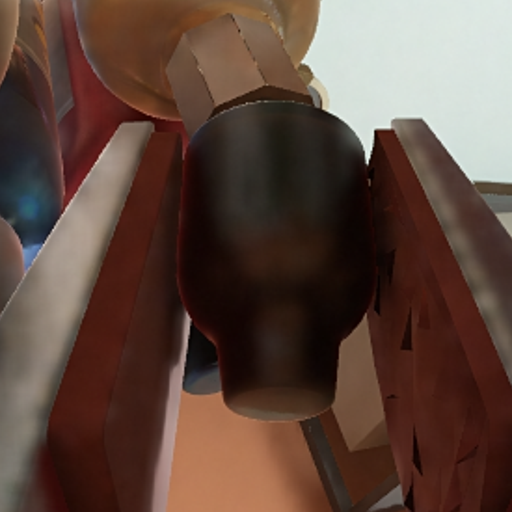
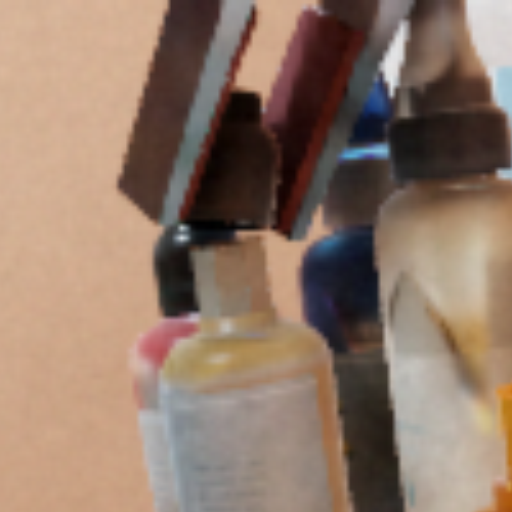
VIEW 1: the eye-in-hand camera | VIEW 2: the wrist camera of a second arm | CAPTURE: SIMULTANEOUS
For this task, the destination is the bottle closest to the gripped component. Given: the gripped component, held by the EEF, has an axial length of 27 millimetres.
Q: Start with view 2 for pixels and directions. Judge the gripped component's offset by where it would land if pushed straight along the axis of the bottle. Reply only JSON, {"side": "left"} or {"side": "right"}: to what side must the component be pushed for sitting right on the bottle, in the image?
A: {"side": "right"}

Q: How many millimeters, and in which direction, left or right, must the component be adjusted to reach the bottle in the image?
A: 0.8 mm, right

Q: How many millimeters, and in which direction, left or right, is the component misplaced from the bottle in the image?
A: 0.8 mm, left

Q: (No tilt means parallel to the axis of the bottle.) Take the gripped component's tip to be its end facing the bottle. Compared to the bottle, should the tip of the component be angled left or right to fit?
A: Right.

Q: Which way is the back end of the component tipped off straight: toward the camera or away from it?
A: The back end is tipped away from the camera.

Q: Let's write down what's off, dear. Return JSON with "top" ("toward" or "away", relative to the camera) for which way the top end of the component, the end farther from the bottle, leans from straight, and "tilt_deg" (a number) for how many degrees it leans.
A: {"top": "away", "tilt_deg": 11}
